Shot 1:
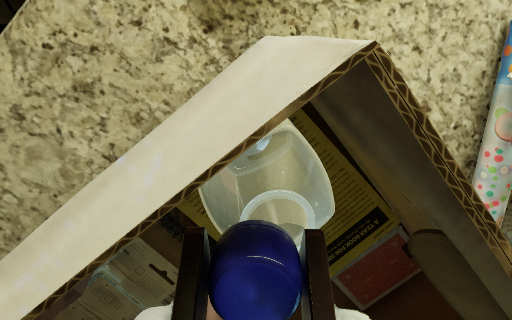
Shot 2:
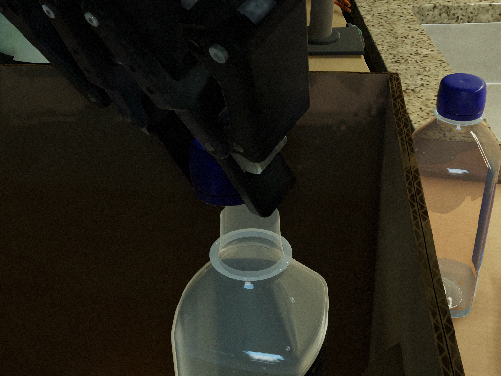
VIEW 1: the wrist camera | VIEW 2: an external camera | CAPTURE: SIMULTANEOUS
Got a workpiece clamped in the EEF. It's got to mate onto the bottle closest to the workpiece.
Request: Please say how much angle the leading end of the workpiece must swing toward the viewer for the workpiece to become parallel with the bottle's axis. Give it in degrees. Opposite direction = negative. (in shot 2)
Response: -4

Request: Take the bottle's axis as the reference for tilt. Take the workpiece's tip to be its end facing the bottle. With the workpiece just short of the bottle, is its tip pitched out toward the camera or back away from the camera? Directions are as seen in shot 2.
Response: Out toward the camera

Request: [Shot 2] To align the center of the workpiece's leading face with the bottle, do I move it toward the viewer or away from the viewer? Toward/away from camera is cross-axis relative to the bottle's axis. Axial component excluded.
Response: toward

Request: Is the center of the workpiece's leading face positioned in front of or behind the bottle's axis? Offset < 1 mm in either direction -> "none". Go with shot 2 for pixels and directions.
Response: behind

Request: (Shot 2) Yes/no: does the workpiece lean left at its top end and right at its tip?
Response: yes

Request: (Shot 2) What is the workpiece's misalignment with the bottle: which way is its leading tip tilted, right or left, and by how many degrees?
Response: Right, 5 degrees

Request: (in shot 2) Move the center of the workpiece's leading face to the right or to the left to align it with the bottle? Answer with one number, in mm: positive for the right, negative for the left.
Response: 6.4
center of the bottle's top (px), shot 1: (285, 249)
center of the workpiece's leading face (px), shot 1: (255, 254)
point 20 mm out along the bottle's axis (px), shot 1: (295, 283)
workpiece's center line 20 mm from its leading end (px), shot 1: (255, 292)
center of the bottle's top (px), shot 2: (249, 214)
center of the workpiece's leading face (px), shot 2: (232, 188)
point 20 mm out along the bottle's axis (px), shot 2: (248, 170)
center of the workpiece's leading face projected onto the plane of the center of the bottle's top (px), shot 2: (233, 200)
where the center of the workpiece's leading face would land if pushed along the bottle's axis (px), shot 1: (254, 245)

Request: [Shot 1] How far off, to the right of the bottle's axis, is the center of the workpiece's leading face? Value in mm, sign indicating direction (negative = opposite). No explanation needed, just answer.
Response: -11.1
